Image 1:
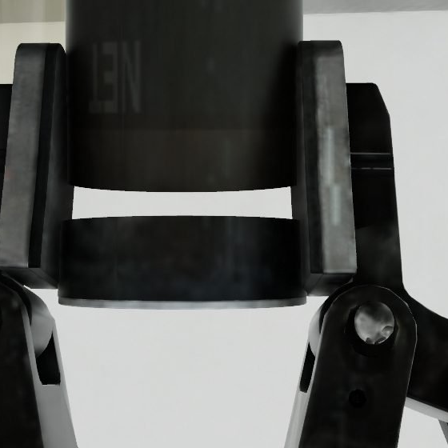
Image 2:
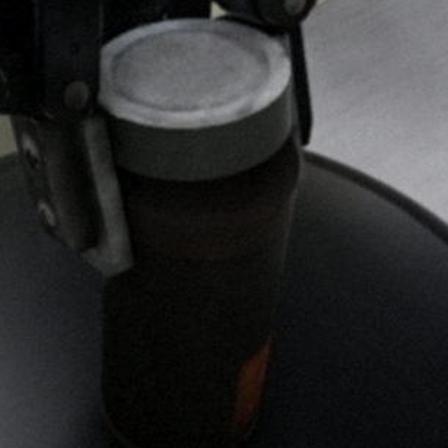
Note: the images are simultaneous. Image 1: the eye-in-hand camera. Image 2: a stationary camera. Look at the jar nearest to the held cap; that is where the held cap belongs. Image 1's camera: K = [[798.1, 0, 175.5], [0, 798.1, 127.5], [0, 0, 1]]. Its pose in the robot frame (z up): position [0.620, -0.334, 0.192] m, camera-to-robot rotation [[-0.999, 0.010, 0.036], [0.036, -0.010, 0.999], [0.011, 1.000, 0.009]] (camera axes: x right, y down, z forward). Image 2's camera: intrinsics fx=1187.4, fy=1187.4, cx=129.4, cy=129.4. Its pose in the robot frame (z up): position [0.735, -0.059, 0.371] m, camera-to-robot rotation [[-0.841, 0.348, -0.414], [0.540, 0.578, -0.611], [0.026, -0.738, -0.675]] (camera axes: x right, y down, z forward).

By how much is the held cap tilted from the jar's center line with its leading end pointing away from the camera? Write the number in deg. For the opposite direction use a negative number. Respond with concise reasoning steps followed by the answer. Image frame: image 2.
If it were straight, the held cap would be seen about 48° from end-on
It's seen about 56° from end-on
Its rear end leans 56 - 48 = 8° farther from the camera, so its leading end points closer to the camera
So: -8
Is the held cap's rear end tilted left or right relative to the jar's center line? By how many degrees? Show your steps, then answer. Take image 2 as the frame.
Leading end at (191, 121)
10 mm back along its center line: (188, 80)
If it were straight, that would be at (194, 84)
The difference has a component of 5.7 px left
At about 5.02 px/mm, that's 5.7 / 5.02 = 1.1 mm
Its rear end leans asin(1.1 / 10) = 6° that way, so its leading end points right
So: Left, 6°
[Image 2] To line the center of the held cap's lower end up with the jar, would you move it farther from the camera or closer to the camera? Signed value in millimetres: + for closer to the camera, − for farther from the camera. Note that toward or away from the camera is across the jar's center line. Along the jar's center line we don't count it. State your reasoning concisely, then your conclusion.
Image 2: leading end at (191, 121), jar at (202, 155)
Image 1: leading end at (182, 223), jar at (184, 181)
Let g be the gap along the axis, d the offset away from image 2's camera, and s the offset to the right in image 2
s ≈ -2.9 mm
In image 2 it looks 6.8 mm out along the axis: 0.73 g + 0.69 d + 0.01 s = 6.8
In image 1 it looks 6.8 mm out along the axis: 1.0 g + 0.06 d - 0.05 s = 6.8
Solving: g = 6.5 mm, d = 3.0 mm
So: 3.0
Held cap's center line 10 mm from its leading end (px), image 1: (182, 284)
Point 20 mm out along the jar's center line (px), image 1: (186, 298)
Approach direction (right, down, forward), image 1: [-0.01, -1.00, -0.01]
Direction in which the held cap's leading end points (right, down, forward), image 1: [0.00, -0.99, 0.17]
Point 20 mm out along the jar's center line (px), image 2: (209, 81)
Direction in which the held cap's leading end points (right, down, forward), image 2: [0.07, 0.83, 0.56]
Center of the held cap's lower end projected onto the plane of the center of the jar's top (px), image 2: (189, 144)
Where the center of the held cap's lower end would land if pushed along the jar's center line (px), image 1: (181, 183)
